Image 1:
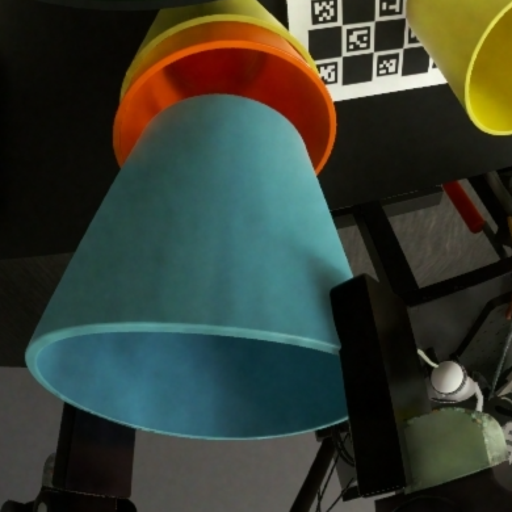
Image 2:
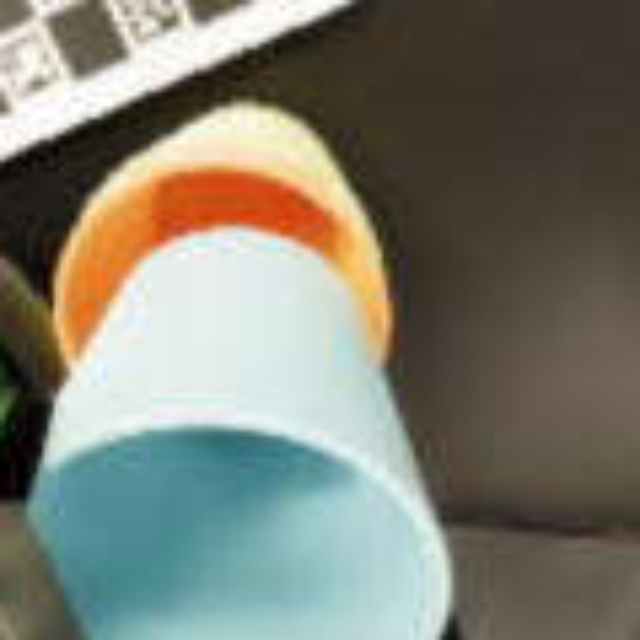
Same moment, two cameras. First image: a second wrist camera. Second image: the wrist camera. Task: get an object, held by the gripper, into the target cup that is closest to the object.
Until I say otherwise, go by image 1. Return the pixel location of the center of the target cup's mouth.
[226, 145]

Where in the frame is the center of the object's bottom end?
[221, 164]

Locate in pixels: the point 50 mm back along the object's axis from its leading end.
[211, 291]

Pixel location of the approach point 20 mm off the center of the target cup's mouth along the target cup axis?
[233, 185]

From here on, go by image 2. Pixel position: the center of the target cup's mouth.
[222, 325]

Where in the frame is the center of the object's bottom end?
[239, 340]

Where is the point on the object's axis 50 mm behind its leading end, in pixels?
[226, 483]

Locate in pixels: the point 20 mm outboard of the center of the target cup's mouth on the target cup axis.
[213, 362]

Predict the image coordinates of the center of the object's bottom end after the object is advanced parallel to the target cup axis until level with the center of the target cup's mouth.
[241, 330]

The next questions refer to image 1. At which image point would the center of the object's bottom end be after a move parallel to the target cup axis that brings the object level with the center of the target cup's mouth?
[219, 154]

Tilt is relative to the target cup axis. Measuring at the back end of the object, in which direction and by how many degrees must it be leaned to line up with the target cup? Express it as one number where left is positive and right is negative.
-8°

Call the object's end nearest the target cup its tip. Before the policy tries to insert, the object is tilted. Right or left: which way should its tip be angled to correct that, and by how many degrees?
Left, 8 degrees

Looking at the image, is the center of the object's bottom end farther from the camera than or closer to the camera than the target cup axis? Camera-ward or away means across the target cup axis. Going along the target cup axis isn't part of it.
Farther

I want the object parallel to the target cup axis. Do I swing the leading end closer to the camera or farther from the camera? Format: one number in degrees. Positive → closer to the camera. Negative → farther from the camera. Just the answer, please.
+2

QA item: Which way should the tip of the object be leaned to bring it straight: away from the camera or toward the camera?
The tip should be leaned 2° toward the camera.

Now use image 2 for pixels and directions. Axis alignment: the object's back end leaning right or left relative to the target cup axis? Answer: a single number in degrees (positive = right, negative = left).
+3

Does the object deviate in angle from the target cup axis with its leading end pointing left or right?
Left

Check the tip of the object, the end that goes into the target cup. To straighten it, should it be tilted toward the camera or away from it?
Away from it

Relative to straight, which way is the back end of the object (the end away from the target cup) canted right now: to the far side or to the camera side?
Far side
